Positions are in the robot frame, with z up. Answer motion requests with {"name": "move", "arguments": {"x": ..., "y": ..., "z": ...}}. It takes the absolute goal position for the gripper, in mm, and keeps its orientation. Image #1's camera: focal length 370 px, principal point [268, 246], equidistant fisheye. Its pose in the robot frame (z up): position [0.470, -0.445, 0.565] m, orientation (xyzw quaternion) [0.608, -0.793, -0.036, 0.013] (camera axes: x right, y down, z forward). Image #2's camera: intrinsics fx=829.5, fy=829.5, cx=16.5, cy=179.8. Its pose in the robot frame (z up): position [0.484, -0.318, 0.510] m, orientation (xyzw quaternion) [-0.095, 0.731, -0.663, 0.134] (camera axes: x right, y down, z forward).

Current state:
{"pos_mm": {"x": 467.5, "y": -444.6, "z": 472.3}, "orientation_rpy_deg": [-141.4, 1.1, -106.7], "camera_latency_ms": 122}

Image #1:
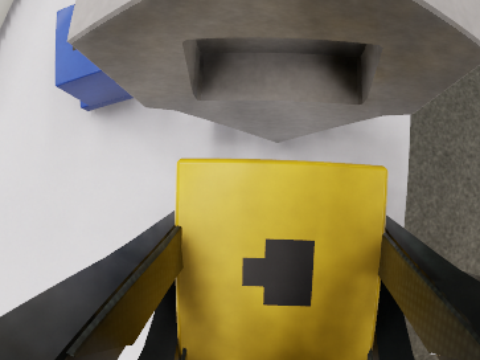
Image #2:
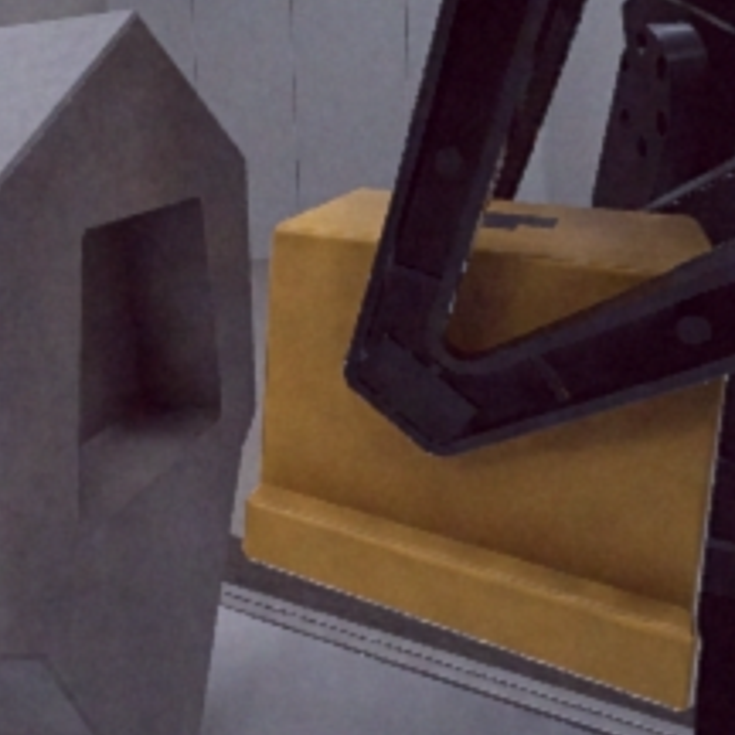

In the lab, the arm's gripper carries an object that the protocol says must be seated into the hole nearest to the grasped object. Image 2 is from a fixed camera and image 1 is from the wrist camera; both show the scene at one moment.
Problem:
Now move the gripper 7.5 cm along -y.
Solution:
{"name": "move", "arguments": {"x": 467.5, "y": -519.6, "z": 472.3}}
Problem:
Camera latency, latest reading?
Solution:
122 ms
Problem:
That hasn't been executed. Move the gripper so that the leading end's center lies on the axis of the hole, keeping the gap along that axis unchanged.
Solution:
{"name": "move", "arguments": {"x": 467.6, "y": -444.2, "z": 470.0}}
